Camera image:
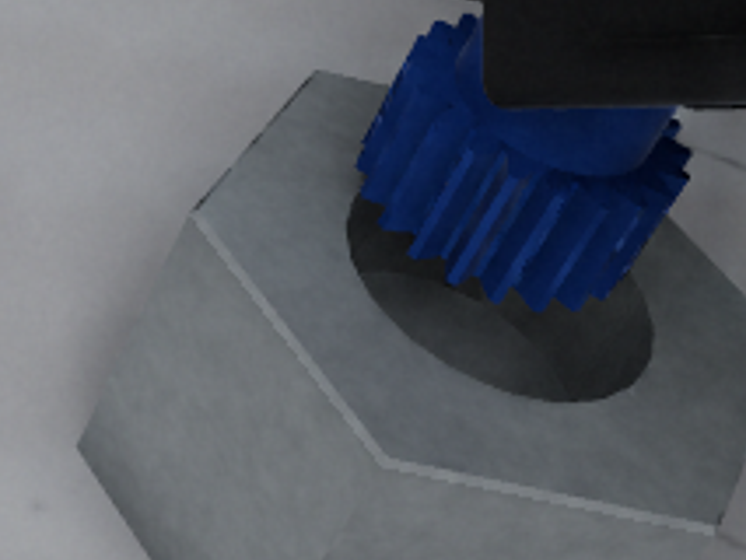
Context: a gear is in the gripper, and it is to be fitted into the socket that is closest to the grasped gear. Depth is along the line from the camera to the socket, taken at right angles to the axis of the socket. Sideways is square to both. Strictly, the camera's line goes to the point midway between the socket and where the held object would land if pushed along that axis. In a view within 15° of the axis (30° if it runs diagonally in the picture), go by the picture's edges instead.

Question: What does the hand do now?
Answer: Move the gear 3.4 mm right. Then guide it straight in.
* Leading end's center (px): [490, 209]
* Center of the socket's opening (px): [500, 277]
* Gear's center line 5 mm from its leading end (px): [518, 162]
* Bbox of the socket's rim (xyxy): [345, 165, 653, 402]
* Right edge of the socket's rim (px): [648, 365]
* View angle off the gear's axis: 56°
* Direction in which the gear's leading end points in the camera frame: [-0.25, 0.72, 0.64]
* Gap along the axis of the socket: 4.4 mm
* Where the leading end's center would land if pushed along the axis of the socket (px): [466, 248]
